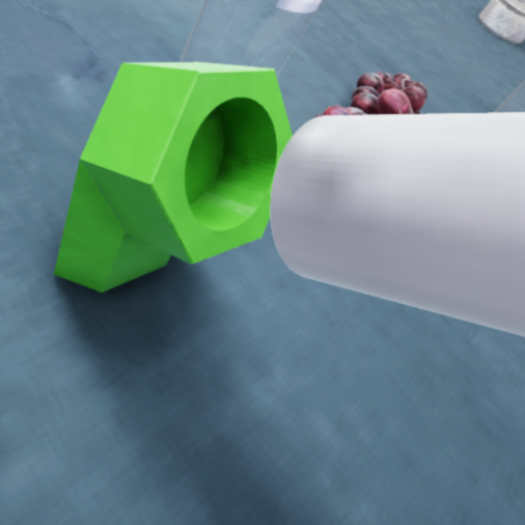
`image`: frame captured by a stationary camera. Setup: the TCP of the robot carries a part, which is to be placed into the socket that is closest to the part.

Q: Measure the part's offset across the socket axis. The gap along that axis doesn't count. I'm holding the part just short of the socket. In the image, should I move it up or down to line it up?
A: up
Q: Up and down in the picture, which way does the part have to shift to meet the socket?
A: Up
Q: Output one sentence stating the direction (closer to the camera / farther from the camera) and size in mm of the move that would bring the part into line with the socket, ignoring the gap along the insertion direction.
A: Move it 6.6 mm farther from the camera.
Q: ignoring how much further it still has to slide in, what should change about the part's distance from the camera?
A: make it farther
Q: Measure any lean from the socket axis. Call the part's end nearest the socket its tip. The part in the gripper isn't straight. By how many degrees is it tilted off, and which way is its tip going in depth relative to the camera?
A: 4°, tip away from the camera
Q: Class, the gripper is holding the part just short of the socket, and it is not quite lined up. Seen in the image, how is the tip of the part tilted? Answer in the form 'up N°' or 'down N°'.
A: down 8°
